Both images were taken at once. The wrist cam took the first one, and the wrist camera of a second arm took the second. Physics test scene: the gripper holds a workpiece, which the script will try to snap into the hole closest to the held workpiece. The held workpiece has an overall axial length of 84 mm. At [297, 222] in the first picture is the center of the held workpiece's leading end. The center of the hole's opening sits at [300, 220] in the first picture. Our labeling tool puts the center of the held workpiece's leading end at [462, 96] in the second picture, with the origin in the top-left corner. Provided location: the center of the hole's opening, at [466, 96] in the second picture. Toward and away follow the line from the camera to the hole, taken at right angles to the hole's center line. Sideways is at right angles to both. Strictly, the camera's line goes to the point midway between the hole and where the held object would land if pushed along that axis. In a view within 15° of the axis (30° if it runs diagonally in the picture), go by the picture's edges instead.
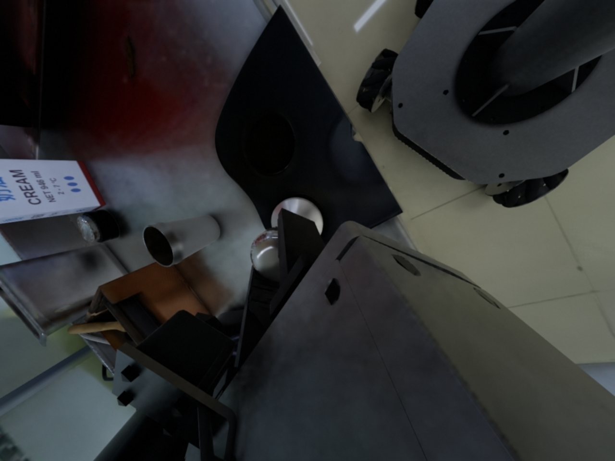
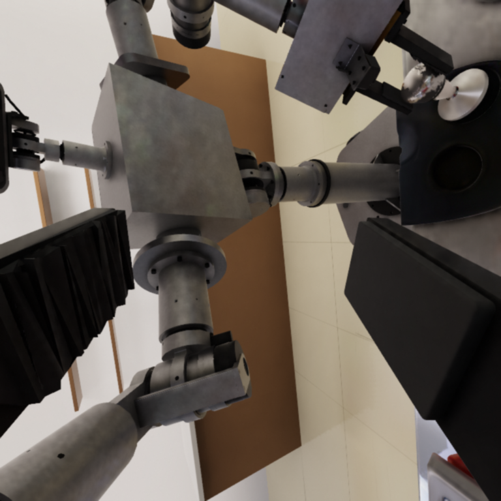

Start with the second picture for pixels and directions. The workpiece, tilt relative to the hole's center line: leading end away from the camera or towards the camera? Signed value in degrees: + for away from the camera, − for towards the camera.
-14
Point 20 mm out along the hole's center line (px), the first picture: [293, 225]
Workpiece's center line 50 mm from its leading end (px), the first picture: [286, 241]
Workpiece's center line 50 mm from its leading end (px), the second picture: [433, 87]
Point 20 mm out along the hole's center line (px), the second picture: [458, 94]
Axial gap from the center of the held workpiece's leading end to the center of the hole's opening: 9.0 mm
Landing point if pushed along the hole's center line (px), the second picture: [466, 97]
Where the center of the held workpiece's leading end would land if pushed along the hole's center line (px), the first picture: [300, 220]
